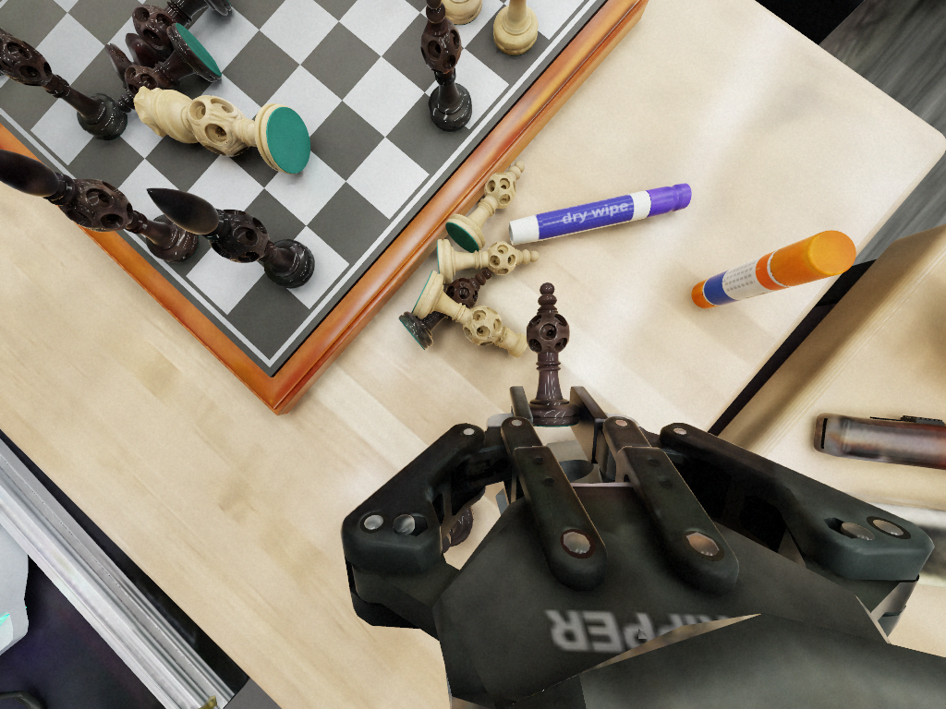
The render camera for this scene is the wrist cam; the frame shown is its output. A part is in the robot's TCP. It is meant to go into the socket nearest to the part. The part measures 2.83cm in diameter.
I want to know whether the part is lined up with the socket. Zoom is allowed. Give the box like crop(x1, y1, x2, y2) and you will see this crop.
crop(380, 210, 710, 540)
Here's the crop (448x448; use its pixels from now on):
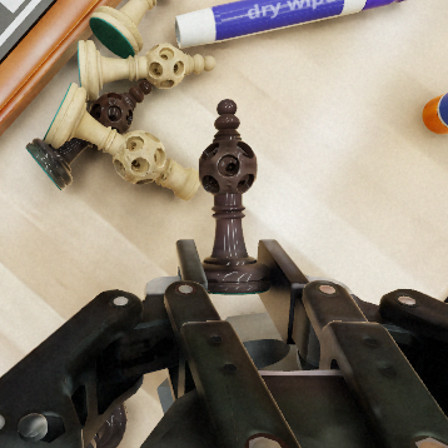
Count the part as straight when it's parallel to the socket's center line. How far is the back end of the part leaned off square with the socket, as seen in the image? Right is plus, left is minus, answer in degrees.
14°
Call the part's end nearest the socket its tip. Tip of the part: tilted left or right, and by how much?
Left by 14°
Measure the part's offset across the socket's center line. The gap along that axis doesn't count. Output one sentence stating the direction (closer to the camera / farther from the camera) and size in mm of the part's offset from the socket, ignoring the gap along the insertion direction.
The part is 5.4 mm closer to the camera.
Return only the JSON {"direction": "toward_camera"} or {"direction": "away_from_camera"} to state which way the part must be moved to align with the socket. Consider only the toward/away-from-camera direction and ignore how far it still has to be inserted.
{"direction": "away_from_camera"}
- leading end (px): x=230, y=288
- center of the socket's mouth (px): x=249, y=354
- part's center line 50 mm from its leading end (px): x=225, y=151
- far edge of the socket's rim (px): x=245, y=341
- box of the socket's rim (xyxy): [210, 339, 289, 372]
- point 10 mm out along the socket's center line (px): x=241, y=328
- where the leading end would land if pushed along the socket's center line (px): x=251, y=359
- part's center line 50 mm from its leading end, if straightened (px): x=191, y=156
